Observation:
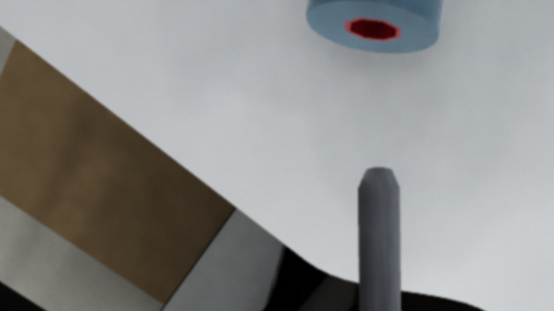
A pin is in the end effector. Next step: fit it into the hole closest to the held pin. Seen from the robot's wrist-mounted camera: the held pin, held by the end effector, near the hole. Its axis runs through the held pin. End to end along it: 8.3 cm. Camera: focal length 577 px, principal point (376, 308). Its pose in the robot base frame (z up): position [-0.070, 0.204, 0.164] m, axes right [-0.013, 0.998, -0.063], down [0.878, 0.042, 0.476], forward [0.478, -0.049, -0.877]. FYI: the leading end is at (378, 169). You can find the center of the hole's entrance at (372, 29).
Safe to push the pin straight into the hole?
Not yet. Tilt the pin's back end 7.4° to the left and 4.5° away from the viewer, pivoting on its leading end. Move the pin 4.3 mm to the left. Then guide it straight in.
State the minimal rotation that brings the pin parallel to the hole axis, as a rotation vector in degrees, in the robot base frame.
[3, 4, -7]
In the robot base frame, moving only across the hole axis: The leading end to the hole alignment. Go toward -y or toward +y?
-y
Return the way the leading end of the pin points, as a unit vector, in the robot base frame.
[-0.89, -0.05, -0.45]
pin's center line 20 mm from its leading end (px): (379, 273)
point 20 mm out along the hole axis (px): (360, 138)
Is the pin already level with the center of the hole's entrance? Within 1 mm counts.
no
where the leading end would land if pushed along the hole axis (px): (395, 32)
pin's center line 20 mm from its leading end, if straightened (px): (366, 272)
